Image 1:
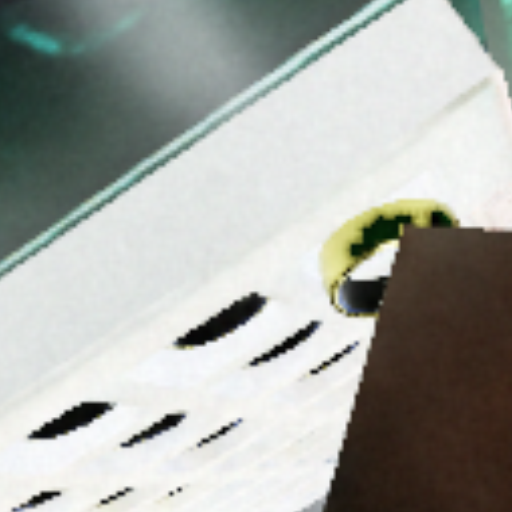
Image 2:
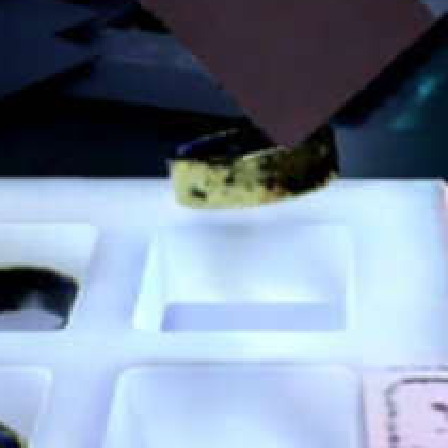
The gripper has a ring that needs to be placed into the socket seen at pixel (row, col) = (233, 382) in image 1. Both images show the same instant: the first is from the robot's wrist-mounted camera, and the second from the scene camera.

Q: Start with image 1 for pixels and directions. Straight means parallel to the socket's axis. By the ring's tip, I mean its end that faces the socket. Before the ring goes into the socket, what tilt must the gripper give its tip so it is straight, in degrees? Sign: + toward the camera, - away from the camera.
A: +14°

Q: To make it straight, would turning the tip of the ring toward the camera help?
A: Yes

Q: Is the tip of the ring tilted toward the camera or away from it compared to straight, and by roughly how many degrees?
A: Away from the camera, 14°

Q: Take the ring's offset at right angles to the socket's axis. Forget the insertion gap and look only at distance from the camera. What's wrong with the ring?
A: Too close to the camera.

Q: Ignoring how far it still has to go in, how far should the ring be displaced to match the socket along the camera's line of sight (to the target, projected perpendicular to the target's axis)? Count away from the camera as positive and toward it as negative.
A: +13.6 mm

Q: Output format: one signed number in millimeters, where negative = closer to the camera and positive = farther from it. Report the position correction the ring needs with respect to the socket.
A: 13.6

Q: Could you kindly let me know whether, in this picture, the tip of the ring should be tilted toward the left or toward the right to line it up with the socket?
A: The tip should be tilted toward the left.
